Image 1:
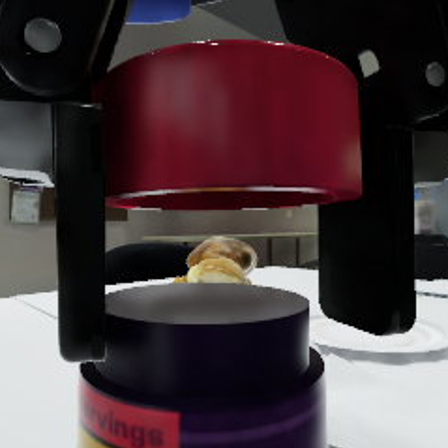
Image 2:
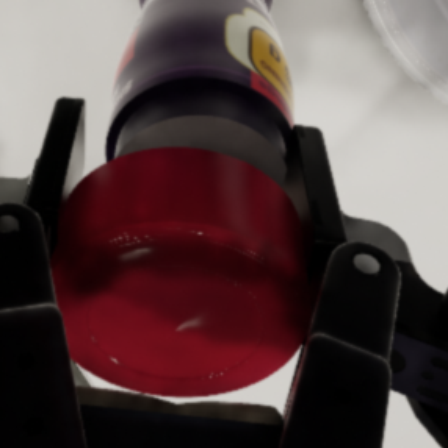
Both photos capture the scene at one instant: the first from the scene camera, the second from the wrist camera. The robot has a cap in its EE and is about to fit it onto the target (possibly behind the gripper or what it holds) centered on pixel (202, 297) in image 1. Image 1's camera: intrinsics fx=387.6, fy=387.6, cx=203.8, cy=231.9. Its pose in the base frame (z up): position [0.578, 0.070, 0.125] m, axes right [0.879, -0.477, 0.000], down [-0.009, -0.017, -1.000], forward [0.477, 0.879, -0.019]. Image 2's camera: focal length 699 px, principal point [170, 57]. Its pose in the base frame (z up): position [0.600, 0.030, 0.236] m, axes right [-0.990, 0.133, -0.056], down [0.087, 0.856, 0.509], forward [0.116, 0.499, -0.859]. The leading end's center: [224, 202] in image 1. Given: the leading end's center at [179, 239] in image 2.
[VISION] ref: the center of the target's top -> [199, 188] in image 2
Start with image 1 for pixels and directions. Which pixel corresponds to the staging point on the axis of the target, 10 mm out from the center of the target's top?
[202, 248]
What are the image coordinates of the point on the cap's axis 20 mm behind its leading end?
[223, 102]
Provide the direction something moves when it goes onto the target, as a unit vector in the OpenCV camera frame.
[0.00, 1.00, 0.02]
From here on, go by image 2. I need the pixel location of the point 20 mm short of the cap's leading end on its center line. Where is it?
[175, 320]
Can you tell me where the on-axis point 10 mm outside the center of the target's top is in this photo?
[198, 218]
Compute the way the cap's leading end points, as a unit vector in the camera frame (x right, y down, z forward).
[0.05, -0.53, 0.84]
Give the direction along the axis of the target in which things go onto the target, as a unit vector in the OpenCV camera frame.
[0.06, -0.51, 0.86]
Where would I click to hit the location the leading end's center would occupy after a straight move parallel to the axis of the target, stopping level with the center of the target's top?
[183, 179]
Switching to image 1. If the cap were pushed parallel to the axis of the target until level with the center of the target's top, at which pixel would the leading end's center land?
[224, 298]
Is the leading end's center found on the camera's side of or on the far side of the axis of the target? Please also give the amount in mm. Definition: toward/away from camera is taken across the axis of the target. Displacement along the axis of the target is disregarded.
Camera's side, 1.1 mm
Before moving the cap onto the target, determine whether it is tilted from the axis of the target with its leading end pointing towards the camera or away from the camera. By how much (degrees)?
Towards, 1.4°
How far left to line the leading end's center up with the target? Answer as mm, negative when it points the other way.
4.5
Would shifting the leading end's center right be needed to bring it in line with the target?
No
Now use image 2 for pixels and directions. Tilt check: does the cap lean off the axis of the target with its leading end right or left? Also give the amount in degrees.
Left, 0.4°
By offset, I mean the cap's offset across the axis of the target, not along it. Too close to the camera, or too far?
Too close.
